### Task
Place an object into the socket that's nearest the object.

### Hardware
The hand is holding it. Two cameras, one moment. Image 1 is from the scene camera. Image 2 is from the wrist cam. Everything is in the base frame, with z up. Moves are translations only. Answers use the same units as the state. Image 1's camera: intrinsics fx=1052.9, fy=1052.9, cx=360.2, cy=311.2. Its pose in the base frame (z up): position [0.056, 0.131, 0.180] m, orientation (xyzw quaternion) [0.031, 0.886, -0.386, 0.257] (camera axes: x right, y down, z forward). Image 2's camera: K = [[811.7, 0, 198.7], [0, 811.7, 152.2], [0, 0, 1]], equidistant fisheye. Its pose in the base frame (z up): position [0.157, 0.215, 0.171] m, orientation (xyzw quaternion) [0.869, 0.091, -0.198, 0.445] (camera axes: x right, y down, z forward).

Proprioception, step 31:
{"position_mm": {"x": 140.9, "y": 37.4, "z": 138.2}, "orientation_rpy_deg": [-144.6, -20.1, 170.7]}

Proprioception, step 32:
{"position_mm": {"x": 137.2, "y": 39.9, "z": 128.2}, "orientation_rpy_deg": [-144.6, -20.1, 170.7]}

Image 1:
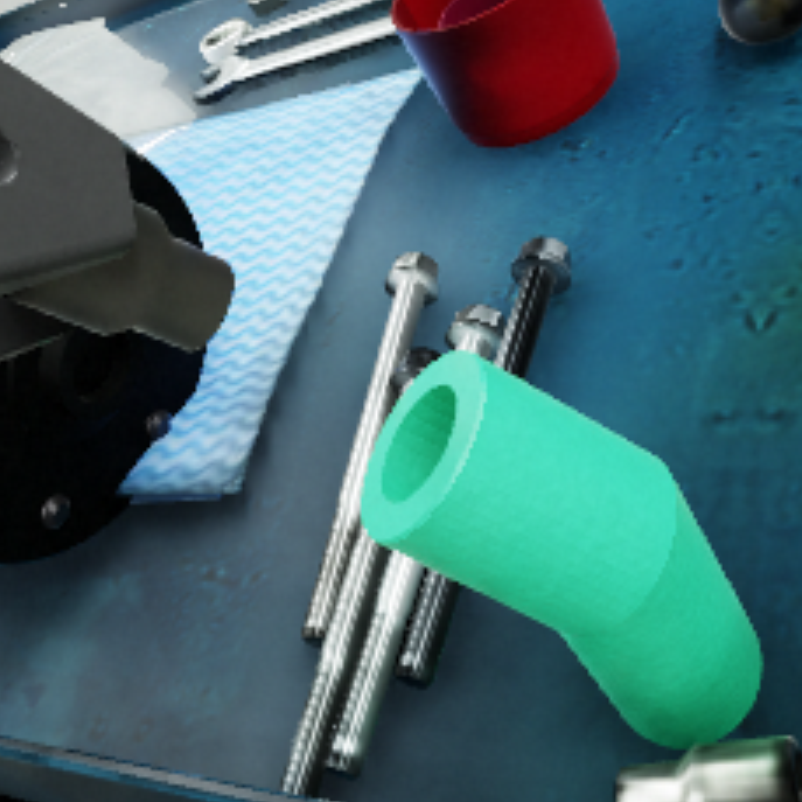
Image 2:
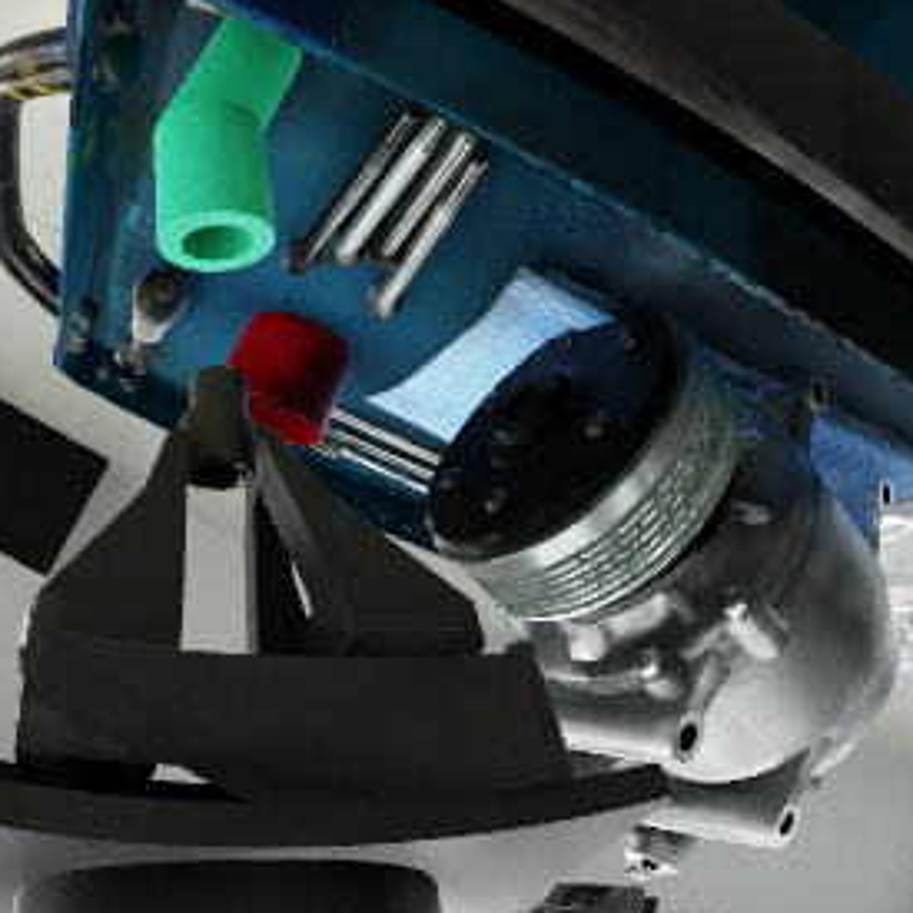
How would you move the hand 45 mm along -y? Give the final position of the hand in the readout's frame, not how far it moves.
{"x": 137.2, "y": -5.1, "z": 128.2}
